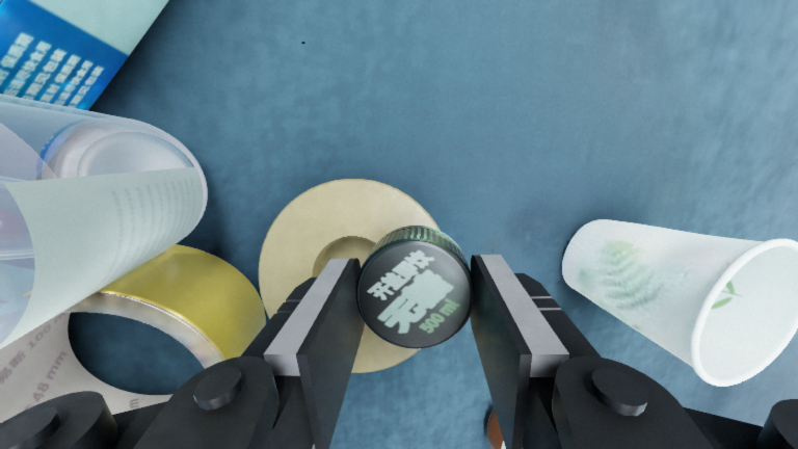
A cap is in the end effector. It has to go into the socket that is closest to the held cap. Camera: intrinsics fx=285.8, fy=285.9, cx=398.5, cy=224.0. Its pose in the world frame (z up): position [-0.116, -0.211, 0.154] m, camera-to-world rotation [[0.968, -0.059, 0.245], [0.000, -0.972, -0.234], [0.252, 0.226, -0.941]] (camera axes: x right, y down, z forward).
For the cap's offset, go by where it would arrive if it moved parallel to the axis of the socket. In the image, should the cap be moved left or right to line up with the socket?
Left
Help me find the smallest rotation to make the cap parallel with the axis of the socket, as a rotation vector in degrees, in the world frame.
[-9, 0, -3]
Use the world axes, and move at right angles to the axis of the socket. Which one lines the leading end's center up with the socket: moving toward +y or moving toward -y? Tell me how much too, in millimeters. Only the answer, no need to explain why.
6.9 mm -y
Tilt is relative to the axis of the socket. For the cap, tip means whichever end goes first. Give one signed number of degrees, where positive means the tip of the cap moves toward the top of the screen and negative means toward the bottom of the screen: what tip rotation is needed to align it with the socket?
-9
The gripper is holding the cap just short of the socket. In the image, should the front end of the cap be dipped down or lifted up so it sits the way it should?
down
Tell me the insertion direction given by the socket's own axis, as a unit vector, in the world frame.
[0.31, -0.19, -0.93]
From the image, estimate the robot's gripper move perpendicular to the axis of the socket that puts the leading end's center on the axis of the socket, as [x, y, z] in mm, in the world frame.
[-23.7, -6.9, -6.4]
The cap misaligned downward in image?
No
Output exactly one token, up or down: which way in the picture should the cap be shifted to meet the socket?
down
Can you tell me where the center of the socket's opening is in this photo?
x=353, y=277
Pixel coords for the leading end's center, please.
x=416, y=274
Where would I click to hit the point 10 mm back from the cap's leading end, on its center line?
x=415, y=288
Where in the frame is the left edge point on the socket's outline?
x=312, y=277
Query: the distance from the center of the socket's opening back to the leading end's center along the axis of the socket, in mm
22.8
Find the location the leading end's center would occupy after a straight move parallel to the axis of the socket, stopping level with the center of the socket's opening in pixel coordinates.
x=416, y=261
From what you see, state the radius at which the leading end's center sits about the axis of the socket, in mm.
25.5
